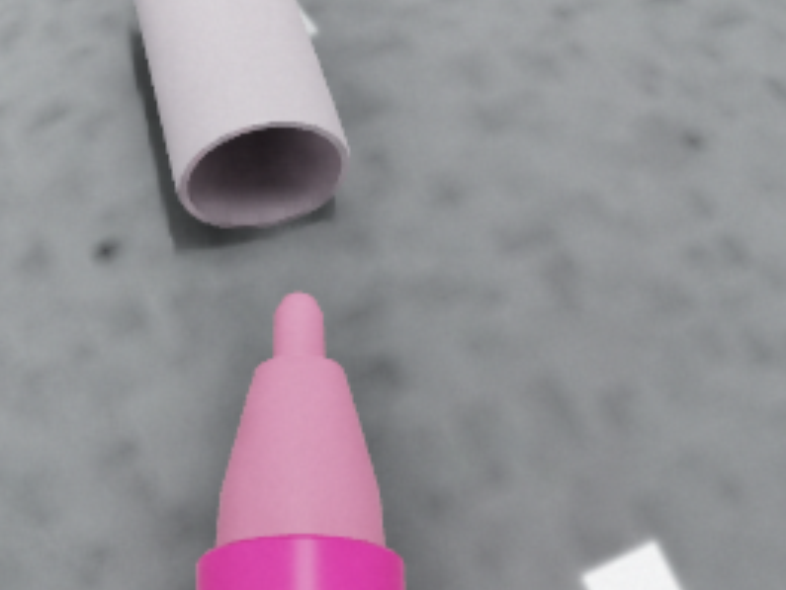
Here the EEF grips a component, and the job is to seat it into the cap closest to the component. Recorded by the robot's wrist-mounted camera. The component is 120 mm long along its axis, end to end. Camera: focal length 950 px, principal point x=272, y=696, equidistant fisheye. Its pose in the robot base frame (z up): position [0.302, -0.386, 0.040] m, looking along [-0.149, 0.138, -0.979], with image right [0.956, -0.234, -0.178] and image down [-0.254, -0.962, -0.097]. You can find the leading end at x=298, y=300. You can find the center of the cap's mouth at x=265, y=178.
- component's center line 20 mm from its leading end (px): x=300, y=528
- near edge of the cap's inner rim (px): x=251, y=130
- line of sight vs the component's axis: 60 deg
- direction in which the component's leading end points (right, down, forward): [0.00, -0.99, 0.11]
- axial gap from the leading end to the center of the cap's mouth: 15 mm
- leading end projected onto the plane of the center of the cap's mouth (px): x=261, y=166
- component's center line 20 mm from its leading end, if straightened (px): x=355, y=521
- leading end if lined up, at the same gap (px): x=301, y=311
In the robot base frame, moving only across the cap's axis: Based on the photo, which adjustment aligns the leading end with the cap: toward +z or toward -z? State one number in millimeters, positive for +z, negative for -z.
-2
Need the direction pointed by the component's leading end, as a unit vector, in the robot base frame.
[0.24, 0.97, -0.01]
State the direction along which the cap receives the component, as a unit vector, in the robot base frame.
[0.03, 1.00, 0.00]
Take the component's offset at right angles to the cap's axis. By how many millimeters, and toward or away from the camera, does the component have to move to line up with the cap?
2 mm away from the camera.
